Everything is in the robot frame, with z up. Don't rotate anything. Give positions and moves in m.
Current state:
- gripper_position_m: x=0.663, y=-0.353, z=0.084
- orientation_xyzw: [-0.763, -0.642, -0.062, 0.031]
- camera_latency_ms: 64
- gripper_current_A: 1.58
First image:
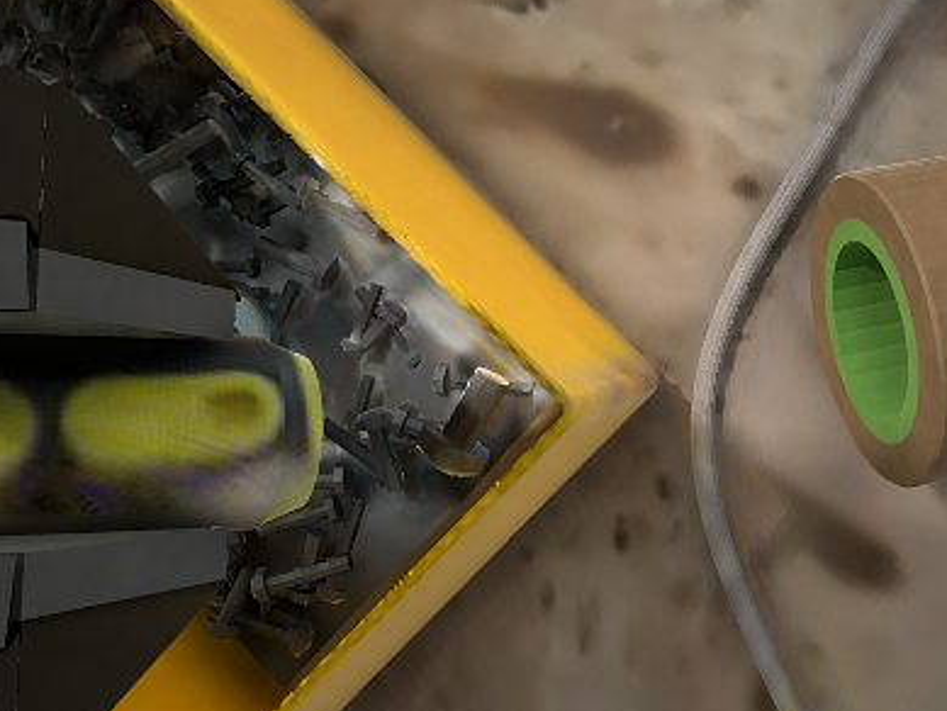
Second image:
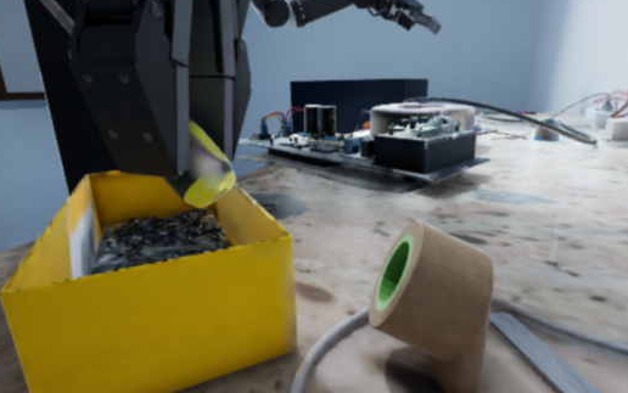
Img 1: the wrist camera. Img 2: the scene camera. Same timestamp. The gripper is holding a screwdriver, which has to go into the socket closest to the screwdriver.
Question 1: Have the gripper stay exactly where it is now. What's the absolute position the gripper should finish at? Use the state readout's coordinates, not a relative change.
x=0.663, y=-0.353, z=0.084

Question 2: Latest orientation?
[-0.763, -0.642, -0.062, 0.031]
